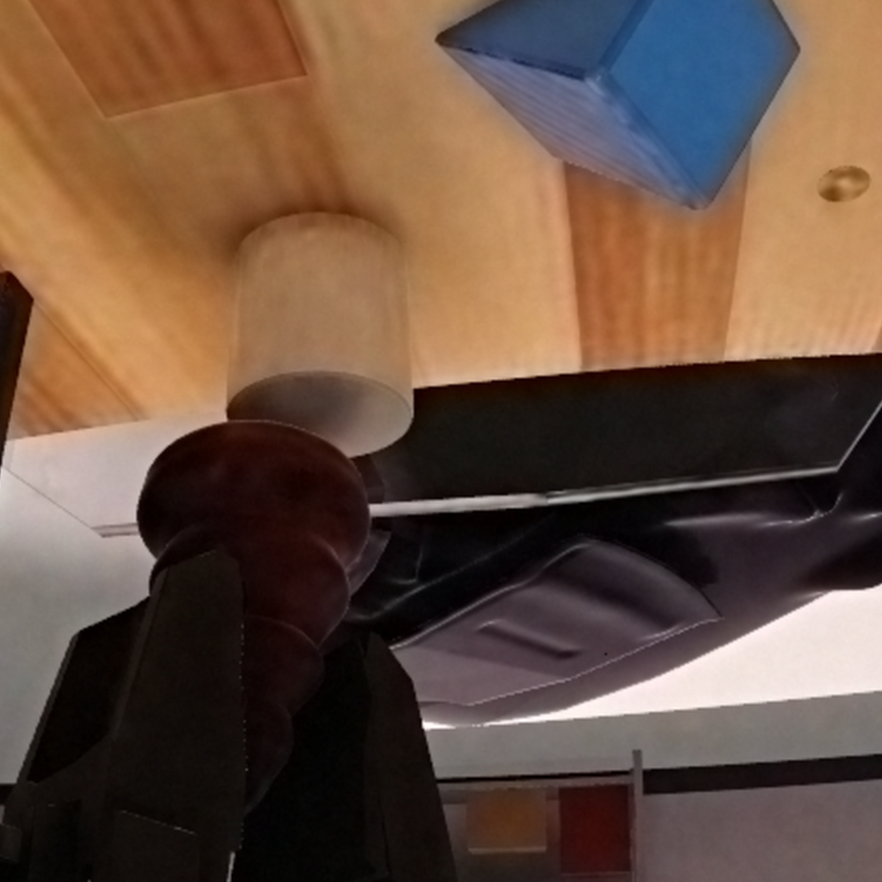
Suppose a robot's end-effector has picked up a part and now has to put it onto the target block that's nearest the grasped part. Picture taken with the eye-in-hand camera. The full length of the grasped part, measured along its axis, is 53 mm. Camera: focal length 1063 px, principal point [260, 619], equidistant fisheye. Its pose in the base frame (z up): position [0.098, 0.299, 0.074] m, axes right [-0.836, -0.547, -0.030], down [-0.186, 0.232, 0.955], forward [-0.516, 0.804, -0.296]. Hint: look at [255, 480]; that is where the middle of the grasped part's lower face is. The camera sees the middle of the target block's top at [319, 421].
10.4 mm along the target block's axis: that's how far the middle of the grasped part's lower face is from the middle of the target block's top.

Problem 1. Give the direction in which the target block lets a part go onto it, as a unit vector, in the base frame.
[0.00, 0.00, -1.00]

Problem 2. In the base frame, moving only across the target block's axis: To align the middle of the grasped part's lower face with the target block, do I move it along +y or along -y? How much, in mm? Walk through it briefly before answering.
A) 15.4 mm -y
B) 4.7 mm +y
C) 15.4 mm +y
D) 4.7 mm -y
Move right ≈ 9.3 mm, along [-0.83, -0.56, 0.00]
Move to the far side ≈ 0.6 mm, along [-0.56, 0.83, 0.00]
y: 9.3 × -0.56 + 0.6 × 0.83 = -4.7 mm
=> D

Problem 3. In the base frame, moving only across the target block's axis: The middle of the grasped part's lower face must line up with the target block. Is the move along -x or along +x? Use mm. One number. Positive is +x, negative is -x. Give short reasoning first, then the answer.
Move right ≈ 9.3 mm, along [-0.83, -0.56, 0.00]
Move to the far side ≈ 0.6 mm, along [-0.56, 0.83, 0.00]
x: 9.3 × -0.83 + 0.6 × -0.56 = -8.1 mm
=> -8.1

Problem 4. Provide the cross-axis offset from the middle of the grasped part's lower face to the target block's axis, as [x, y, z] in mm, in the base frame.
[-8.1, -4.7, 0.0]

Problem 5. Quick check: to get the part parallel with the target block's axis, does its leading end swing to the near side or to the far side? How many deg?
Near side, 14°

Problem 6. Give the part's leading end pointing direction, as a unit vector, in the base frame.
[-0.14, 0.19, -0.97]
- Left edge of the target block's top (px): [224, 419]
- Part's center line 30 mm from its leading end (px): [245, 659]
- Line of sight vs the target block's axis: 62°
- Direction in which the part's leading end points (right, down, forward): [0.04, -0.86, 0.51]
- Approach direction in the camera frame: [0.03, -0.95, 0.30]
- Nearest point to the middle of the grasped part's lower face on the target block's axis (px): [319, 483]
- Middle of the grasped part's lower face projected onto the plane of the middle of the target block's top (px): [258, 417]
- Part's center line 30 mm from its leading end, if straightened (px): [248, 678]
